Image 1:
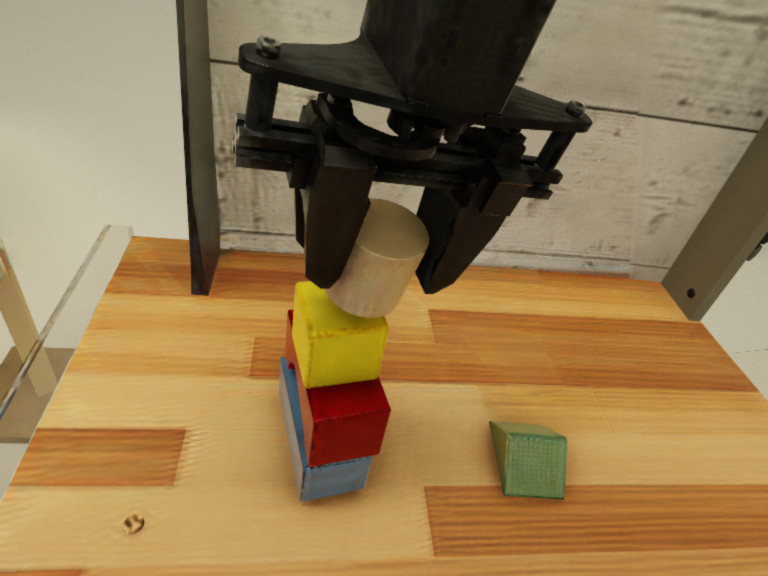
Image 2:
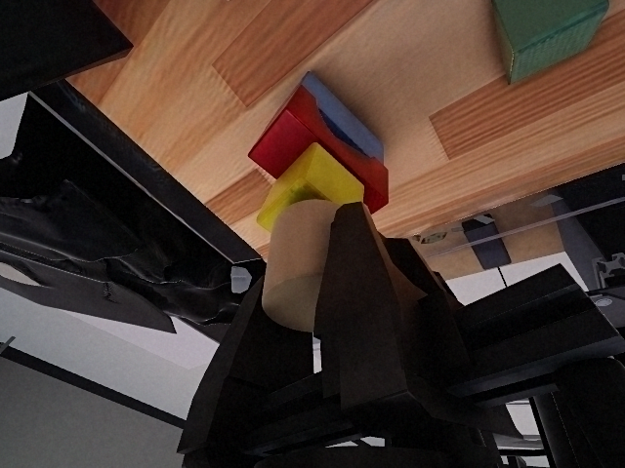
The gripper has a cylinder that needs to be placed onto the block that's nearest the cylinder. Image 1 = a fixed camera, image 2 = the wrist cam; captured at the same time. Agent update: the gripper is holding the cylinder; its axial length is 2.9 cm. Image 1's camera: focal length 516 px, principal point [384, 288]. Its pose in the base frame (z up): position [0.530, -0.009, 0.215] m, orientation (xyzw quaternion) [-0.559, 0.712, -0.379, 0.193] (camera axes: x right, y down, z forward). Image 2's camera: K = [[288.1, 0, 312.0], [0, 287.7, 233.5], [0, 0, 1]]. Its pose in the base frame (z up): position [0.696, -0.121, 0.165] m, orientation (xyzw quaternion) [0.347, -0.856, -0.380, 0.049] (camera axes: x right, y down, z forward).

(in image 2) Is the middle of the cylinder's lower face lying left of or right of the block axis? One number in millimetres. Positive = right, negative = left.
+3.8
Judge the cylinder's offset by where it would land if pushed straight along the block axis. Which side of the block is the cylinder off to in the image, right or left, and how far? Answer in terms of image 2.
Right, 3.8 mm
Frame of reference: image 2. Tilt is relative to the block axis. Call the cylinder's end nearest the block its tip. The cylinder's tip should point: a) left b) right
b
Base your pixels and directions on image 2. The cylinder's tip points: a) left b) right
a
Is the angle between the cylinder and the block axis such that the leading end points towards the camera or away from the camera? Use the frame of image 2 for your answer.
Away
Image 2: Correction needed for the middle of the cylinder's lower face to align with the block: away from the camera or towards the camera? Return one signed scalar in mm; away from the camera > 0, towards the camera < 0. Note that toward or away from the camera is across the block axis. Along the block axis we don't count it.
+5.7
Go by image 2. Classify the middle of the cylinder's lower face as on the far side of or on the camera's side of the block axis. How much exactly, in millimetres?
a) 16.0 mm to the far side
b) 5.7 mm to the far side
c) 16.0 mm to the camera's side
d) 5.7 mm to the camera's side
d
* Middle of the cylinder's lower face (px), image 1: [361, 287]
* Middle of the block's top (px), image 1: [340, 302]
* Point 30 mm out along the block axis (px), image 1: [349, 234]
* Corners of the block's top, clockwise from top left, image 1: [294, 280], [367, 274], [390, 326], [310, 335]
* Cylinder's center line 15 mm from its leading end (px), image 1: [374, 257]
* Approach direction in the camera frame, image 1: [-0.15, 0.76, 0.64]
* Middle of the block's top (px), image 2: [305, 227]
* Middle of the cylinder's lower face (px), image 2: [315, 233]
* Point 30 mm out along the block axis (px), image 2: [285, 294]
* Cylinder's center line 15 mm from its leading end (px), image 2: [315, 267]
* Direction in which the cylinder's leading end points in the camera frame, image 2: [-0.01, -0.69, 0.73]
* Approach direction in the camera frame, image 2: [0.18, -0.69, 0.71]
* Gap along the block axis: 7.3 mm
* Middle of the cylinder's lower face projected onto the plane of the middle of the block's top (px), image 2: [318, 219]
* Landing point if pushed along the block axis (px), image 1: [359, 302]
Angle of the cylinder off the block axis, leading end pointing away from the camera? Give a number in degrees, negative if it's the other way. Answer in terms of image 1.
+4.8
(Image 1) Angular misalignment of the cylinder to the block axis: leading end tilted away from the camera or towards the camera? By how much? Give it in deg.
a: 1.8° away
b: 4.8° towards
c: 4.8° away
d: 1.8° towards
c
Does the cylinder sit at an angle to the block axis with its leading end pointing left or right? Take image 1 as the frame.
Left
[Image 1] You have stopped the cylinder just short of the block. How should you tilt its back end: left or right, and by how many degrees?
Left, 9.7°
